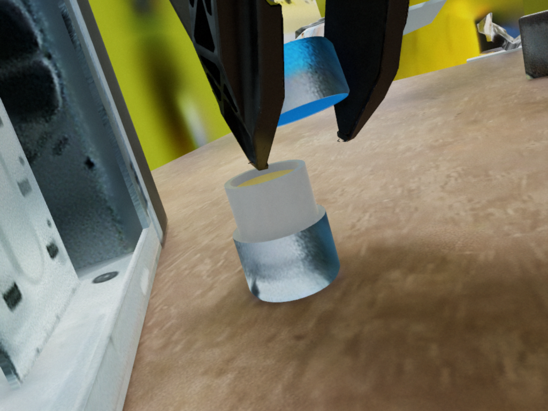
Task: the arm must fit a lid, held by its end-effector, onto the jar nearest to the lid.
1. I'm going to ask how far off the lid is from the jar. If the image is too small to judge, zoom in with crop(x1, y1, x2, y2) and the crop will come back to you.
crop(90, 0, 420, 330)
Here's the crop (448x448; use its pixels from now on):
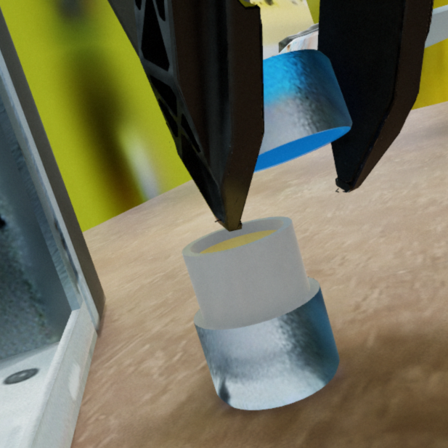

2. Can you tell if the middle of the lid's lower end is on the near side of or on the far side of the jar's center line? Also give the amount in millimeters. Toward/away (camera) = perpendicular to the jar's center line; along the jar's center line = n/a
far side, 8 mm

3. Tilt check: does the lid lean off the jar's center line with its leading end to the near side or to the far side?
near side

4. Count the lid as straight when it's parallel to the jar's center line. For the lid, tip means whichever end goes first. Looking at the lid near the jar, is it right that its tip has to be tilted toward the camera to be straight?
No

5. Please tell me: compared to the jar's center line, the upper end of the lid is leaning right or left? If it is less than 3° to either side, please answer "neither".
left

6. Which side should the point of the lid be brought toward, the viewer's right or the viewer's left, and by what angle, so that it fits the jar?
The viewer's left, 4.4°

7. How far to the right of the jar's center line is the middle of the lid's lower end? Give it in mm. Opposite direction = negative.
17

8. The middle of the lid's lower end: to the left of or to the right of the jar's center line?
right

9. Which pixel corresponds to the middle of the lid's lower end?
(287, 152)

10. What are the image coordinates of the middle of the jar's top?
(236, 235)

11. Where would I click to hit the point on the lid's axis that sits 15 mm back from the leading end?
(266, 93)

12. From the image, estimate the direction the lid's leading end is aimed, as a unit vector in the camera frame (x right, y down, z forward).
[0.34, 0.94, 0.02]

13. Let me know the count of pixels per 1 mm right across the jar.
4.2

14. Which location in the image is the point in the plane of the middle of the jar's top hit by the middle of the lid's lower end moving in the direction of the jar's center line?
(302, 209)

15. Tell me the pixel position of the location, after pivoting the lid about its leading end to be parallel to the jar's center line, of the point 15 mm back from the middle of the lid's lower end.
(271, 90)
